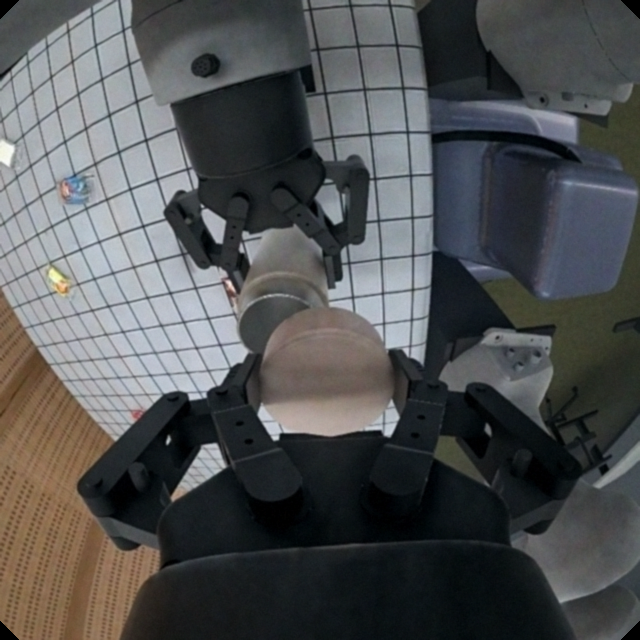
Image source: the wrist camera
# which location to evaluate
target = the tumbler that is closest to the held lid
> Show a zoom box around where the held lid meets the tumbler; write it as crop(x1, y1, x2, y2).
crop(200, 190, 470, 460)
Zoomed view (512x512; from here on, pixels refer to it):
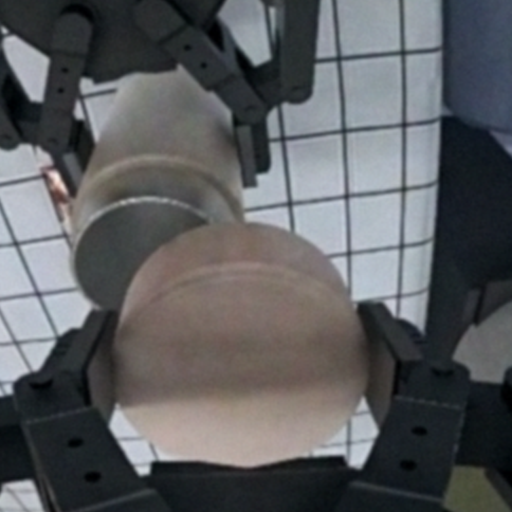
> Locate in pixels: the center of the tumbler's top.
(153, 270)
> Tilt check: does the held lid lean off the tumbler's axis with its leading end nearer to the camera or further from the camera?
Further
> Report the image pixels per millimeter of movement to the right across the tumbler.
3.0
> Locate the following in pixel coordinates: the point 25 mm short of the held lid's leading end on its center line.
(240, 382)
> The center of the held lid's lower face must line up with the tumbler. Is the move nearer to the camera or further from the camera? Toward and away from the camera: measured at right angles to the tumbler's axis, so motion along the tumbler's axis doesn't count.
Further
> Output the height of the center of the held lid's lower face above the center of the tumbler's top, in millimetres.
33.1 mm
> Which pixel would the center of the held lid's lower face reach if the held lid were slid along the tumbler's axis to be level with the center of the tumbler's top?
(233, 254)
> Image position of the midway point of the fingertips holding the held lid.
(238, 341)
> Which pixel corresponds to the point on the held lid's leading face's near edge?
(246, 220)
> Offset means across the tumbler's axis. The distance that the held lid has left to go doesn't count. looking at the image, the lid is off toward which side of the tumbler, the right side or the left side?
the right side
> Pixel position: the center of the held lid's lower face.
(237, 326)
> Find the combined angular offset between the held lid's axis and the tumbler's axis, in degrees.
11°
